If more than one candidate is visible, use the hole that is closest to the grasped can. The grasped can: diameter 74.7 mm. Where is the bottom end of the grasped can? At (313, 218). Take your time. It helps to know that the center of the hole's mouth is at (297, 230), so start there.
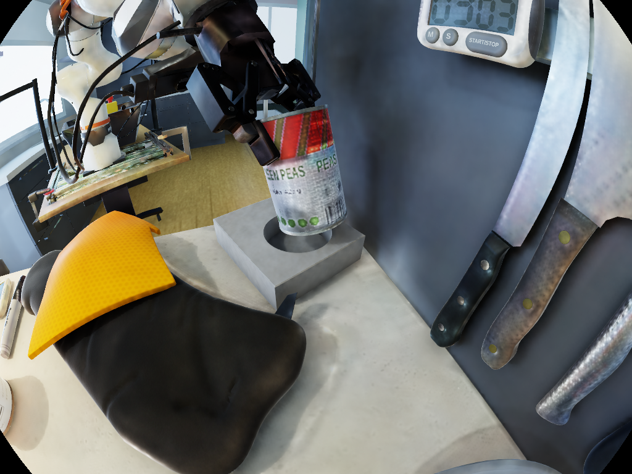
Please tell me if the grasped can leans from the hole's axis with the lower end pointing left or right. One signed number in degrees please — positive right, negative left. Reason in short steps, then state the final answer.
Lower end at (313, 218)
50 mm back along its center line: (302, 173)
If it were straight, that would be at (315, 175)
The difference has a component of 12.7 px left
At about 1.01 px/mm, that's 12.7 / 1.01 = 12.6 mm
Its back end leans asin(12.6 / 50) = 15° that way, so its lower end points right
=> 15
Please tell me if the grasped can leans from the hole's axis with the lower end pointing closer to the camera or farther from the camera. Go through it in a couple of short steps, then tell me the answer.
If it were straight, the grasped can would be seen about 57° from end-on
It's seen about 65° from end-on
Its back end leans 65 - 57 = 8° farther from the camera, so its lower end points closer to the camera
=> Closer
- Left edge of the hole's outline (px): (263, 229)
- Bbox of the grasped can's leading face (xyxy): [279, 203, 347, 236]
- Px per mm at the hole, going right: 0.9
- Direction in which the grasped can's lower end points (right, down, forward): [0.20, 0.85, 0.48]
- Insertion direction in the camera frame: [-0.05, 0.79, 0.61]
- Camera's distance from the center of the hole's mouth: 28.1 cm
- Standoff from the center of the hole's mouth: 15.5 mm
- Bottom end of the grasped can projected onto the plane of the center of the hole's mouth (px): (312, 229)
